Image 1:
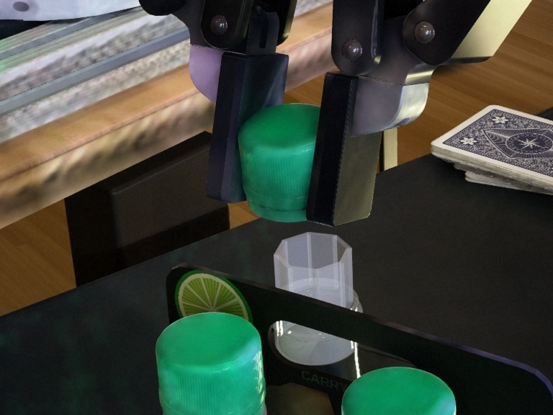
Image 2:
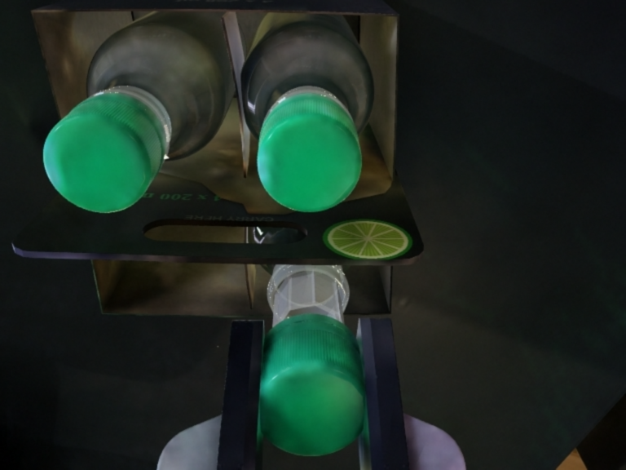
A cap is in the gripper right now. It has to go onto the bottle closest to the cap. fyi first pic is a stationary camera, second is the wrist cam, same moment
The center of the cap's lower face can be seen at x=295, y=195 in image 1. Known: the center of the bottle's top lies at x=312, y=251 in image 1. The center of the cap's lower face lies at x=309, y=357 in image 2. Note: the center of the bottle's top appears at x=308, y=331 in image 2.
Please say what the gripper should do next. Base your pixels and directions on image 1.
Swing the cap's tail end 3 degrees right and 3 degrees away from the camera, pivoting on its leading end. Move the cap 3.8 mm right and 6.6 mm away from the camera. Then slide it straight on.
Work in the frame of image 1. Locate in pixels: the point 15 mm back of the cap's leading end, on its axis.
x=290, y=145
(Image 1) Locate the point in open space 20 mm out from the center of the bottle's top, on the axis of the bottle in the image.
x=310, y=185
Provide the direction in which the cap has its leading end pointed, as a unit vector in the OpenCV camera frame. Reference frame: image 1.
[0.10, 0.84, 0.53]
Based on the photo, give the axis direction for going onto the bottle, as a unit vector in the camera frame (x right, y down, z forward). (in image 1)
[0.05, 0.87, 0.48]
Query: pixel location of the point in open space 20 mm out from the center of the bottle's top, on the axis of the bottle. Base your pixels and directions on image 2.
x=310, y=379
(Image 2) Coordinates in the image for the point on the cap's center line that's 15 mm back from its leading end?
x=311, y=396
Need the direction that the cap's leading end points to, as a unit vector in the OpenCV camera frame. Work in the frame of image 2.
[-0.04, -0.39, 0.92]
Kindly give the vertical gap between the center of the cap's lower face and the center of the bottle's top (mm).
20.9
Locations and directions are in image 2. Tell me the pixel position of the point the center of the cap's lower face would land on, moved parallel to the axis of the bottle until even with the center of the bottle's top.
x=308, y=309
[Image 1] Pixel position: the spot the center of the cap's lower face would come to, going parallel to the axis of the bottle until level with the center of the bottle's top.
x=299, y=265
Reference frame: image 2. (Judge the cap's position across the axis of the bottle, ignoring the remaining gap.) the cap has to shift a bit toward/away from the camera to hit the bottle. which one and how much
away, 7.7 mm
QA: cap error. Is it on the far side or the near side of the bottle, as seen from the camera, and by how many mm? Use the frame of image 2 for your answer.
Near side, 7.7 mm
